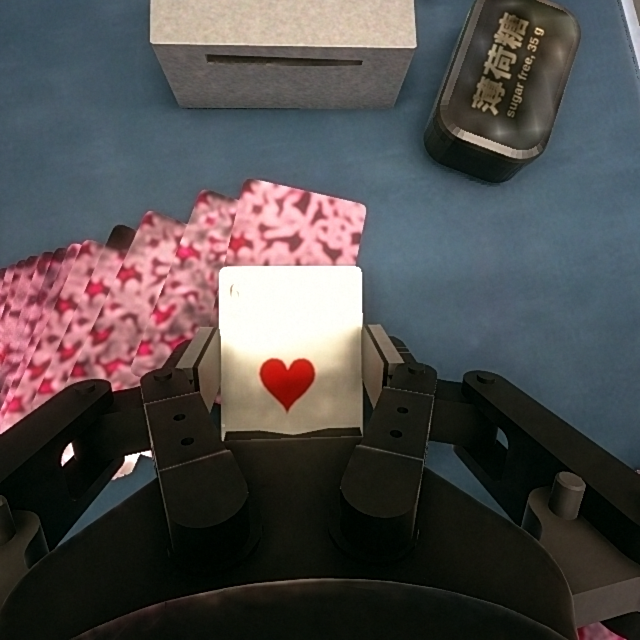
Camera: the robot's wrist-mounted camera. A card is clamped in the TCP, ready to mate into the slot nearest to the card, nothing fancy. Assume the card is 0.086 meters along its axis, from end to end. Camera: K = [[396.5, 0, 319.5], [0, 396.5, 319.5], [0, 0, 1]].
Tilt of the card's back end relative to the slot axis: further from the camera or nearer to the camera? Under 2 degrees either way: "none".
Further
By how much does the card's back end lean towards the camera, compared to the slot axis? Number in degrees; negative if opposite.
-8
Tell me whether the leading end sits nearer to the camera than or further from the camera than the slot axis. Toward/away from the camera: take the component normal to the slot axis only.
Further
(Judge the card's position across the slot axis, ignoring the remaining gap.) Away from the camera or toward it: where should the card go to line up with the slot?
Toward it
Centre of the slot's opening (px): (285, 62)
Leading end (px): (291, 266)
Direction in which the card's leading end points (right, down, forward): [-0.01, -1.00, -0.04]
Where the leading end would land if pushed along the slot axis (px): (286, 80)
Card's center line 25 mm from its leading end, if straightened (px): (292, 329)
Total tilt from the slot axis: 8 degrees
